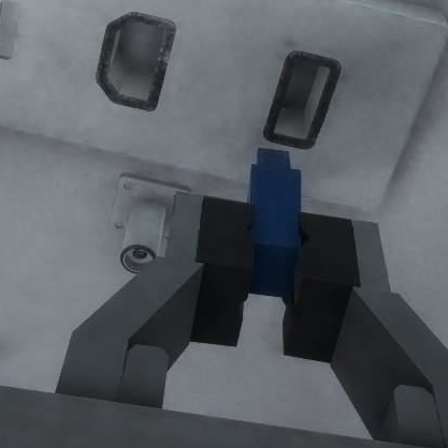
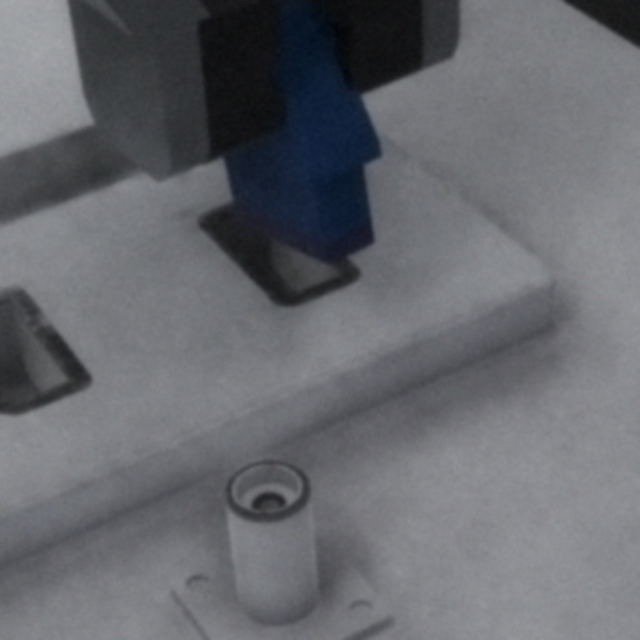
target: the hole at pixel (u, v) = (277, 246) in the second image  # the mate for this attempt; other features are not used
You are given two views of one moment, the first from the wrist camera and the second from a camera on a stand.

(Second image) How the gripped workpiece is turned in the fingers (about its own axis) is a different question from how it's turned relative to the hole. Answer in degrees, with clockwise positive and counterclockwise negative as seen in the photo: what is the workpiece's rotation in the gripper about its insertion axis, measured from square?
-2°
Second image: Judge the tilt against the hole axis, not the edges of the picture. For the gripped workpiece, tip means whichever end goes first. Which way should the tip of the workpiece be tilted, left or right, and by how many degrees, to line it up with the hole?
Left, 5 degrees
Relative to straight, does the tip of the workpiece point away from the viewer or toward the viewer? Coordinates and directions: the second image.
toward
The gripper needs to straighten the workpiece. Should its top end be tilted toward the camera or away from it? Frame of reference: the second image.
toward
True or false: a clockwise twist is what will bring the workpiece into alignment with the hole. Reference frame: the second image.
True
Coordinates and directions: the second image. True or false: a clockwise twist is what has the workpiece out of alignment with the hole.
False
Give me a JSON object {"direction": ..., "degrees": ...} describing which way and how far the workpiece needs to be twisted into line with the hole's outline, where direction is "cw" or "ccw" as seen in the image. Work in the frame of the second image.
{"direction": "cw", "degrees": 7}
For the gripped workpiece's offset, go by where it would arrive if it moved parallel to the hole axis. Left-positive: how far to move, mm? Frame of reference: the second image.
3.4 mm
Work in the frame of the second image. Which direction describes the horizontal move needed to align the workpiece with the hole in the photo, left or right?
Left
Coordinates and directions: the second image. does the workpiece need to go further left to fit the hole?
yes
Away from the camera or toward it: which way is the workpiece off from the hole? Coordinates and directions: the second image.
toward
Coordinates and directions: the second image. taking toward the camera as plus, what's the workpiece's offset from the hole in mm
+14.7 mm
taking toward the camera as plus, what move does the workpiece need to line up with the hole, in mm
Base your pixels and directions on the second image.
-14.7 mm
